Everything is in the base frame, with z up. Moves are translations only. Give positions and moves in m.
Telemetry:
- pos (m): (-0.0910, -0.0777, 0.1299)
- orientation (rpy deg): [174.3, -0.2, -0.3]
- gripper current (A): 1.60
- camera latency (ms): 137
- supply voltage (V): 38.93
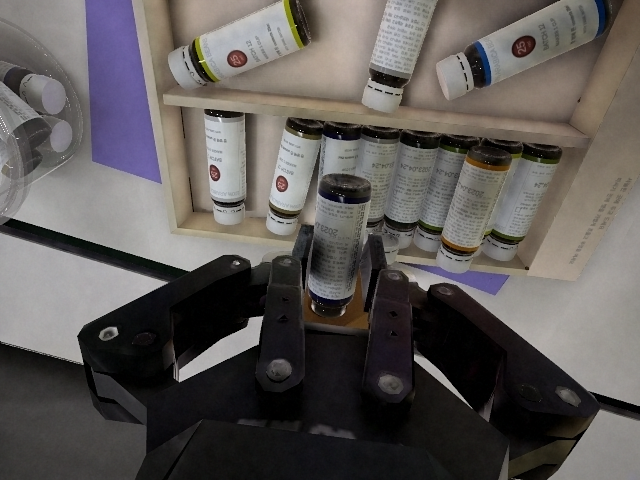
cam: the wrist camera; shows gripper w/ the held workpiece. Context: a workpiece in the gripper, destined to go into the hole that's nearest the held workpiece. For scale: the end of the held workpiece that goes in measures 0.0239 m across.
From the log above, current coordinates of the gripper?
(-0.0910, -0.0777, 0.1299)
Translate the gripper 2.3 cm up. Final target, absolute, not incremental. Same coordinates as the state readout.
(-0.0910, -0.0777, 0.1529)
